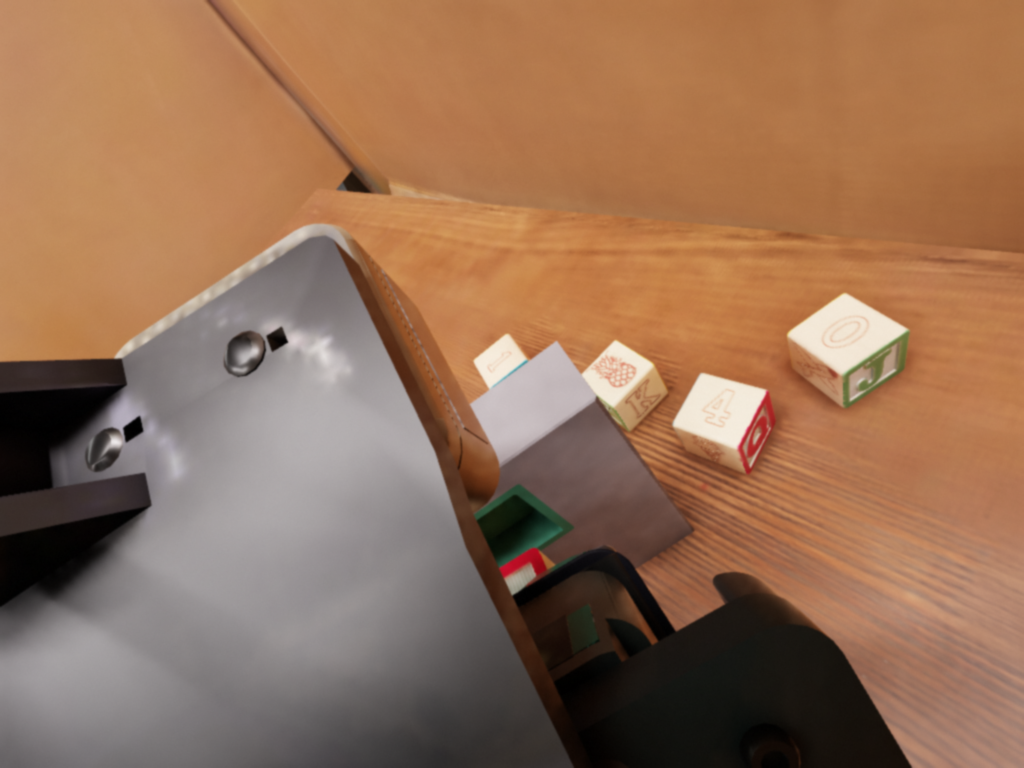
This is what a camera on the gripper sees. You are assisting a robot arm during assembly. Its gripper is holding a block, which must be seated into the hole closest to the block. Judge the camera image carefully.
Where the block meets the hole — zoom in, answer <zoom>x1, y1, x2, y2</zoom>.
<zoom>380, 450, 630, 700</zoom>
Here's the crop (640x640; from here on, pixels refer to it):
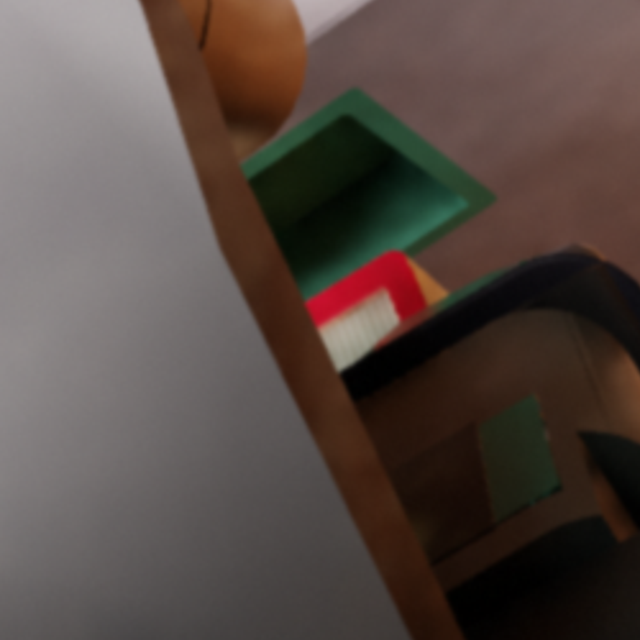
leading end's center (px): [350, 348]
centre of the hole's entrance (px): [305, 234]
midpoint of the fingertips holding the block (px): [382, 414]
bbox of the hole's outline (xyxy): [117, 112, 470, 337]
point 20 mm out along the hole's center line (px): [358, 375]
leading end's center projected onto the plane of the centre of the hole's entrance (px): [310, 243]

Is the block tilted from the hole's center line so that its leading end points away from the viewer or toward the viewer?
away

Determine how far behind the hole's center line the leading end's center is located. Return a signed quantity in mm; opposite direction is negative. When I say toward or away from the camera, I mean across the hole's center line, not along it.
+3

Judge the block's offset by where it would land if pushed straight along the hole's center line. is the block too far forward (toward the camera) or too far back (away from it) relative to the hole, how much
too far back, 3 mm

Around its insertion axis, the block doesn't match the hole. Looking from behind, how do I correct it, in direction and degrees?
Counter-clockwise by 4.4°

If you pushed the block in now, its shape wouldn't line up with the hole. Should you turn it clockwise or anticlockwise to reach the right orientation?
Turn it anticlockwise.
